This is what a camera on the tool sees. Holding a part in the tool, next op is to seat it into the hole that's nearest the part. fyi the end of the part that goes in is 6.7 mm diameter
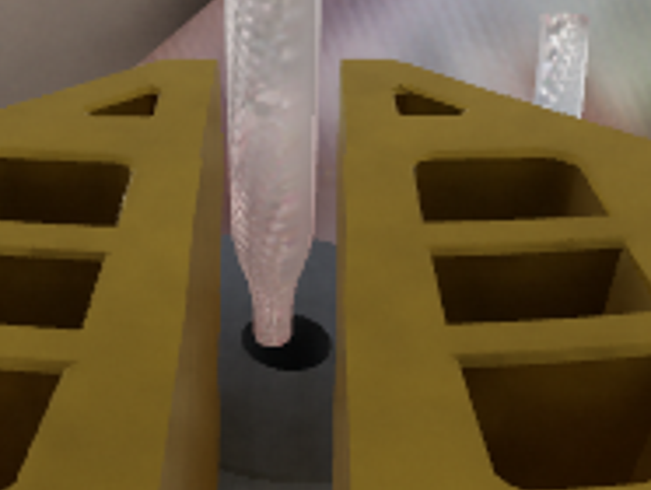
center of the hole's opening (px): (286, 341)
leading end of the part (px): (272, 332)
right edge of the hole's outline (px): (332, 347)
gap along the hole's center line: 2 mm
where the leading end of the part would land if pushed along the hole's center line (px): (269, 351)
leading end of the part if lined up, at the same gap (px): (289, 322)
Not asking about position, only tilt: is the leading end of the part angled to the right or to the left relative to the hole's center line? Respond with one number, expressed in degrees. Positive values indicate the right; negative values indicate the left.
+5
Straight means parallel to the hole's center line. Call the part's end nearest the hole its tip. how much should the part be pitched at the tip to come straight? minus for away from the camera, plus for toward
+14°
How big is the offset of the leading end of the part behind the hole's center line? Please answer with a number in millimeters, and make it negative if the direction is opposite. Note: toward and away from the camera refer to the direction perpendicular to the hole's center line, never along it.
-2
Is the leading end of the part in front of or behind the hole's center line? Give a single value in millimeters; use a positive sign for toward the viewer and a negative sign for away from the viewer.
+2
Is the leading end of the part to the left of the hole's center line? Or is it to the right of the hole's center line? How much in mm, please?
1 mm left
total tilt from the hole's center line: 15 degrees
